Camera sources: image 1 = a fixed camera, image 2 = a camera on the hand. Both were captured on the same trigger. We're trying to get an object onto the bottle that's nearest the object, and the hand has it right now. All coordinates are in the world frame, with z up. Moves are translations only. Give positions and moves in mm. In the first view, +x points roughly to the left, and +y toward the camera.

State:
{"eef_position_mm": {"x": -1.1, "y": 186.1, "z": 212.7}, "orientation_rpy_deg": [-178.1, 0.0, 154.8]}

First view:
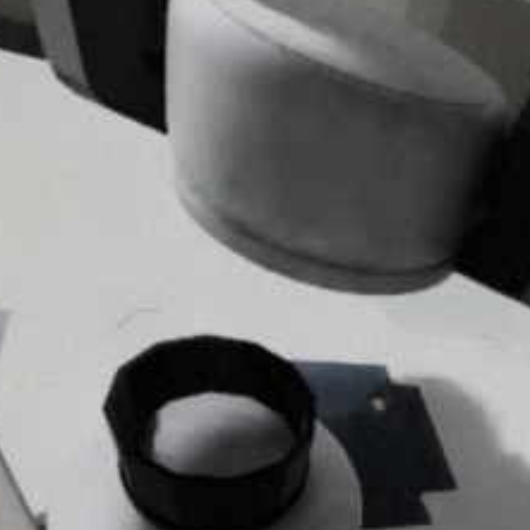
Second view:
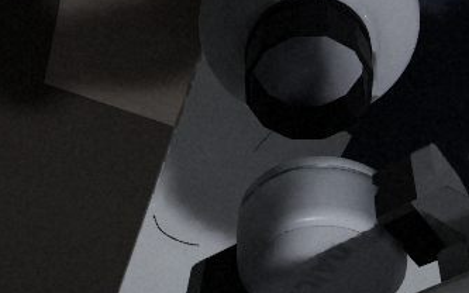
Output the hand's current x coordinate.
-1.1

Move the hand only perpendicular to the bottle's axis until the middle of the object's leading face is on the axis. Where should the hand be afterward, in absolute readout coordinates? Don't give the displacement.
{"x": 13.0, "y": 197.1, "z": 212.7}
